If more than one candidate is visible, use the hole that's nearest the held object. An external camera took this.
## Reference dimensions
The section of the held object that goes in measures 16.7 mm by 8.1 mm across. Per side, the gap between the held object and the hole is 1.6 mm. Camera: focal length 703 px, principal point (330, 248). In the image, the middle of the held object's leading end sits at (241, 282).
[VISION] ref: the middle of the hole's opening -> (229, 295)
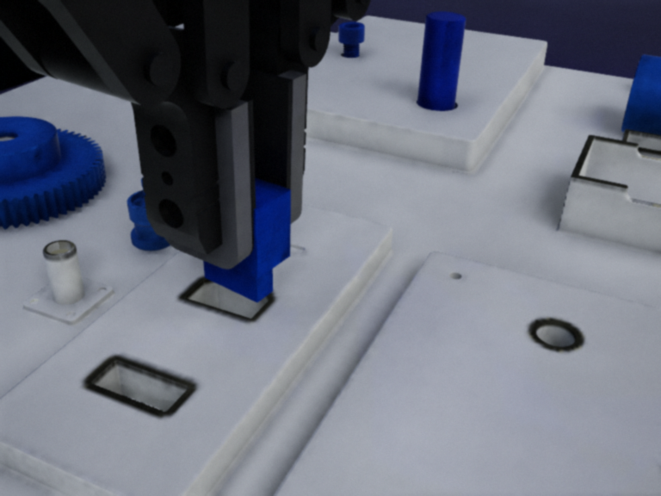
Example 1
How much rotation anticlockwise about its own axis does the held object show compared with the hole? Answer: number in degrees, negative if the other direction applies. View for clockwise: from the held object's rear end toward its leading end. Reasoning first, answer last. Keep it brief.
Across its leading end, its midline runs from (215, 271) to (268, 294)
Matched to the hole, that would run from (211, 273) to (271, 291)
So it's rolled about 10° clockwise
So: -10
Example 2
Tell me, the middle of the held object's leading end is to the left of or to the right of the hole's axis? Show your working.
Leading end at (241, 282), hole at (229, 295)
Gap along the axis ≈ 11.3 mm
Pushed straight in, it lands at (243, 319)
Its miss has a component of 12.3 px to the right
Scale that way ≈ 3.96 px/mm
Offset = 12.3 / 3.96 = 3.1 mm
So: Right
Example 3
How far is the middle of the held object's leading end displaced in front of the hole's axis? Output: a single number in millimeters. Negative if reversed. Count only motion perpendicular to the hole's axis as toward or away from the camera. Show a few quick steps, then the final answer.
Leading end at (241, 282), hole at (229, 295)
Gap along the axis ≈ 11.3 mm
Pushed straight in, it lands at (243, 319)
Its miss has a component of 24.9 px toward the viewer
Scale that way ≈ 2.36 px/mm
Offset = 24.9 / 2.36 = 10.6 mm
So: 10.6
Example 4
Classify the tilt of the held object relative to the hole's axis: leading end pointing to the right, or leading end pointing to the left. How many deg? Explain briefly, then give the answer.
Leading end at (241, 282)
10 mm back along its center line: (239, 247)
If it were straight, that would be at (239, 247)
The difference has a component of 0.4 px to the right
At about 4.32 px/mm, that's 0.4 / 4.32 = 0.1 mm
Its rear end leans asin(0.1 / 10) = 1° that way, so its leading end points to the left
So: Left, 1°
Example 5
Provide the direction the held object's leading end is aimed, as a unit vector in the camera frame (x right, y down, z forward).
[-0.03, 0.85, 0.52]
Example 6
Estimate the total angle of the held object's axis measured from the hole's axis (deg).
1°
